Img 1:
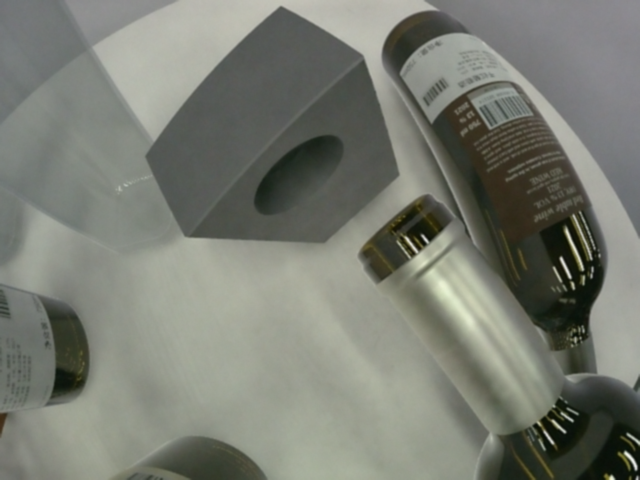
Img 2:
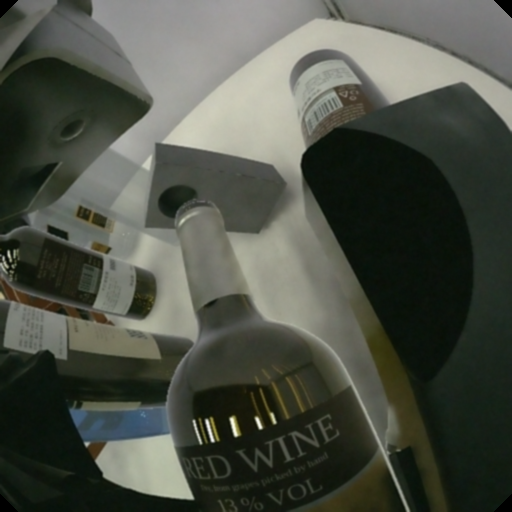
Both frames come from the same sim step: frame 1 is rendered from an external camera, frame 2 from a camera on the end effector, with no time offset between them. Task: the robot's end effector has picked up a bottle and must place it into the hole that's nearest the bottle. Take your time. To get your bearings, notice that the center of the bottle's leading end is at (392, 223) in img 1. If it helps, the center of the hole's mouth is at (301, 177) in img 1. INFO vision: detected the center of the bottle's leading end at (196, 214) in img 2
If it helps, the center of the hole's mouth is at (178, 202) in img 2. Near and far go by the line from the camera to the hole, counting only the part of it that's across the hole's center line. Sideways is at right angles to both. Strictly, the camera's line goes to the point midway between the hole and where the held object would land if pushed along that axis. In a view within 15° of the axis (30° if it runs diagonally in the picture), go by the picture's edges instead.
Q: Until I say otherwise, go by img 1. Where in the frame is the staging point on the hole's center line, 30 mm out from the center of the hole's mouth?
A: (371, 261)
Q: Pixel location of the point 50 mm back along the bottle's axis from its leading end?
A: (496, 358)
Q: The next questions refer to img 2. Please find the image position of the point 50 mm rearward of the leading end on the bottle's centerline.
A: (215, 279)
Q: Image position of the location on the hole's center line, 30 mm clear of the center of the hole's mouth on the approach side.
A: (183, 230)
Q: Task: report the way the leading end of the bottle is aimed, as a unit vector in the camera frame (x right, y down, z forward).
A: [-0.34, -0.76, 0.55]
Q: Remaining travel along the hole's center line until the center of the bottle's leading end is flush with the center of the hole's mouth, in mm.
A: 25.3 mm
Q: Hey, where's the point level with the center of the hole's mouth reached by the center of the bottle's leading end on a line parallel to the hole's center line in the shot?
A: (190, 192)
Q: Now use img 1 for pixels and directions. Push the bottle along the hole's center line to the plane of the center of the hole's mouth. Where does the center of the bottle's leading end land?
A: (334, 160)
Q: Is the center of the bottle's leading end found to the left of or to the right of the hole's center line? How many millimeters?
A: right, 10.5 mm
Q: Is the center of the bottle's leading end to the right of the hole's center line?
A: yes
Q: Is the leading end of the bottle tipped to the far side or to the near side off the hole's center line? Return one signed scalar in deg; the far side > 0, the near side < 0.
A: -1
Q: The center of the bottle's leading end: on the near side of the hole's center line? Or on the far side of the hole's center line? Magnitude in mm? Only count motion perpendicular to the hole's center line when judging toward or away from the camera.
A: far side, 6.1 mm
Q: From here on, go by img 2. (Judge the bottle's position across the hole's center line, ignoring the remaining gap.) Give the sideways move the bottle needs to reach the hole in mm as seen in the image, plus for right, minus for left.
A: -10.2 mm
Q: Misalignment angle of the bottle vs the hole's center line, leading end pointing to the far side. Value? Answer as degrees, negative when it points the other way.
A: -1
